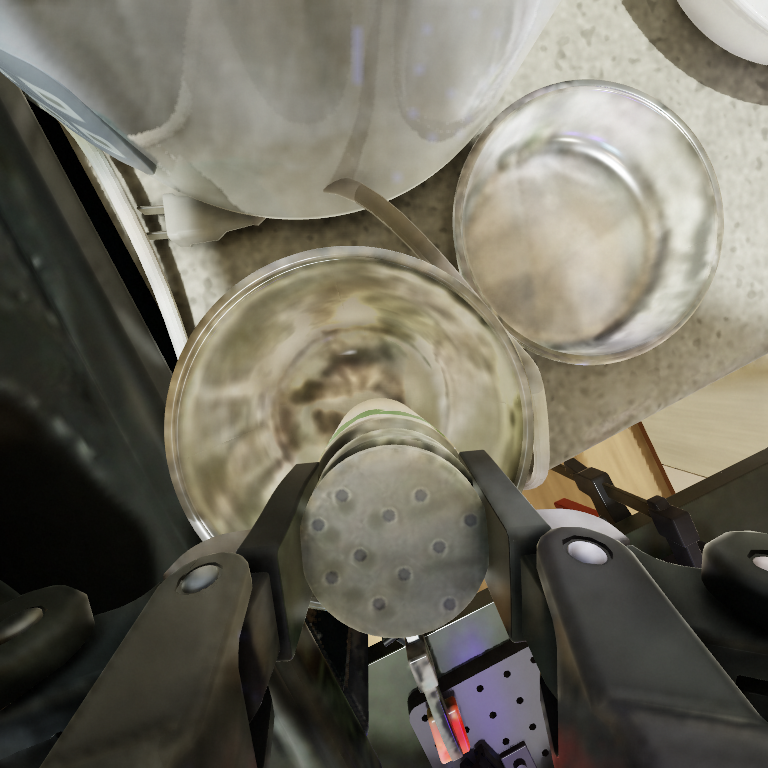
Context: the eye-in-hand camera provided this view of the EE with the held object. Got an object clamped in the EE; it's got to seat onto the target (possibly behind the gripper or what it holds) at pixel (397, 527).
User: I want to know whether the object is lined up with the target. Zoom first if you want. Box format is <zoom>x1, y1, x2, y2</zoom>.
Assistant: <zoom>240, 330, 630, 720</zoom>
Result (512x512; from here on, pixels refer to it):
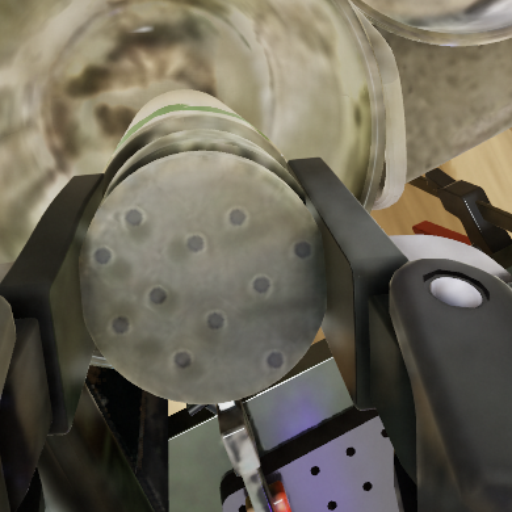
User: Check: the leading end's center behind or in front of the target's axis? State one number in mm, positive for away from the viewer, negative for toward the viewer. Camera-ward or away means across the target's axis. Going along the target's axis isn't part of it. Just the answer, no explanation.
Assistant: 0
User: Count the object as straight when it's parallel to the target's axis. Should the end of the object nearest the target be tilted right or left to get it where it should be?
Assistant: left
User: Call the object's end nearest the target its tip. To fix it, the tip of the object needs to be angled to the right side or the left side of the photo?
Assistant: It needs to be angled to the left side.
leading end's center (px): (202, 266)
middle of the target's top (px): (206, 259)
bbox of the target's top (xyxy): [85, 141, 323, 375]
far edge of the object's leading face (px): (223, 381)
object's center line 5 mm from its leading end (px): (203, 283)
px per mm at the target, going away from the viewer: 5.8
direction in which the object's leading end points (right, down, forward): [0.00, -0.03, 1.00]
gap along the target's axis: 3 mm
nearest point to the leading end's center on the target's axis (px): (207, 267)
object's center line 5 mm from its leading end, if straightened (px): (205, 283)
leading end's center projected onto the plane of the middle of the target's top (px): (201, 258)
